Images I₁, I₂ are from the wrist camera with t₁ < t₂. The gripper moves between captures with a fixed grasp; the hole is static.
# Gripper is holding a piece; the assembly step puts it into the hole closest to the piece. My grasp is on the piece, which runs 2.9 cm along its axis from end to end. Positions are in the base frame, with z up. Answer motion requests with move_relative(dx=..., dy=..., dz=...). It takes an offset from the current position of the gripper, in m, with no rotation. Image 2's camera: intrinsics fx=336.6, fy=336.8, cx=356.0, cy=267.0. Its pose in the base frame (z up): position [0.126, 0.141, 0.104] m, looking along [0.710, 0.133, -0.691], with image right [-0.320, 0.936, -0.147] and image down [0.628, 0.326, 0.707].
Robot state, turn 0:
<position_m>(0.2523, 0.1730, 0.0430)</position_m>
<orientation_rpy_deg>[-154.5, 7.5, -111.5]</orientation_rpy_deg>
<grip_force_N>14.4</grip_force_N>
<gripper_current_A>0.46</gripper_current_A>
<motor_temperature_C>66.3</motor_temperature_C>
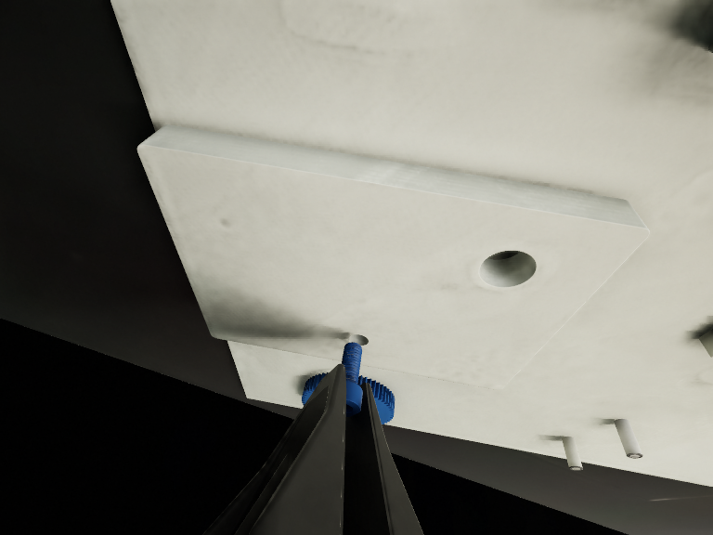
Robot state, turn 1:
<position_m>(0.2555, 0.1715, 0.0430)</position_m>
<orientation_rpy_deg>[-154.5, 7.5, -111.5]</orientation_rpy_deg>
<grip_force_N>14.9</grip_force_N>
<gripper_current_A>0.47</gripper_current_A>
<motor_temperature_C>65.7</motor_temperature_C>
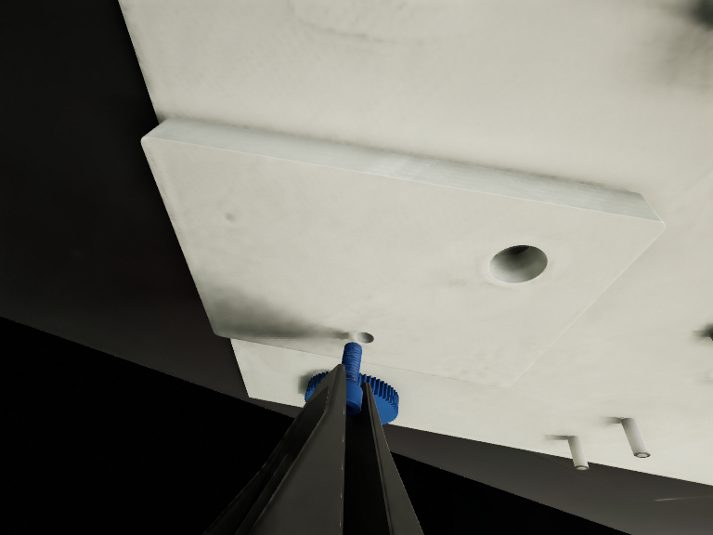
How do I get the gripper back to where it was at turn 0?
move_relative(dx=-0.0032, dy=0.0015, dz=0.0000)

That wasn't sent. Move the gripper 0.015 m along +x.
move_relative(dx=0.0150, dy=0.0000, dz=0.0000)

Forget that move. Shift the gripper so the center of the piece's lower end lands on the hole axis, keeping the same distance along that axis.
move_relative(dx=-0.0007, dy=0.0039, dz=0.0000)
